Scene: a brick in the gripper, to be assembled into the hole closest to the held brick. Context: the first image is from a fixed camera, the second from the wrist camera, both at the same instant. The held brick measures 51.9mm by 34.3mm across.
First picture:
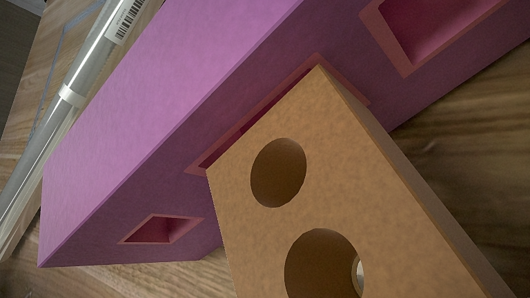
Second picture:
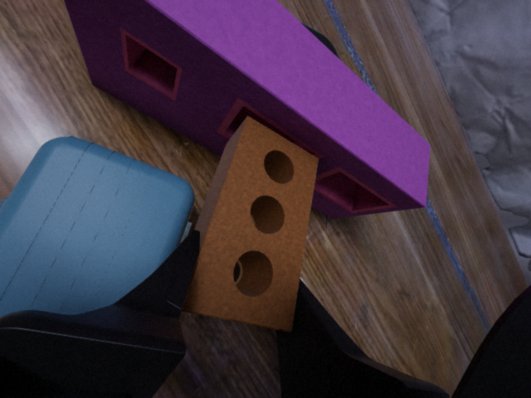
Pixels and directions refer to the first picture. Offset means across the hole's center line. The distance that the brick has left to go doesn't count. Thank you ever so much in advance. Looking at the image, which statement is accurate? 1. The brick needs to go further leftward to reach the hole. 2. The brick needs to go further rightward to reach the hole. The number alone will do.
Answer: 1

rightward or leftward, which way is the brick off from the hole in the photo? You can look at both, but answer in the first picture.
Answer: rightward

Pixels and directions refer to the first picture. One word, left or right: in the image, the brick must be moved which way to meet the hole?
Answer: left

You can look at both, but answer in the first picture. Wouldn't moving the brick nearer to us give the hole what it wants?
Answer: No

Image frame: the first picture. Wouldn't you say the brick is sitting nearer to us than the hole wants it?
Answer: Yes

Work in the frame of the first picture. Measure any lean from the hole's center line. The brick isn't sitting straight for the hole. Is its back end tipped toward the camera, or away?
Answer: Toward

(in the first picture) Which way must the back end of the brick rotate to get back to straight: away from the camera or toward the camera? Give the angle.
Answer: Away from the camera, 6°

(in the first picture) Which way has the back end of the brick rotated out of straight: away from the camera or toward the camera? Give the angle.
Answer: Toward the camera, 6°
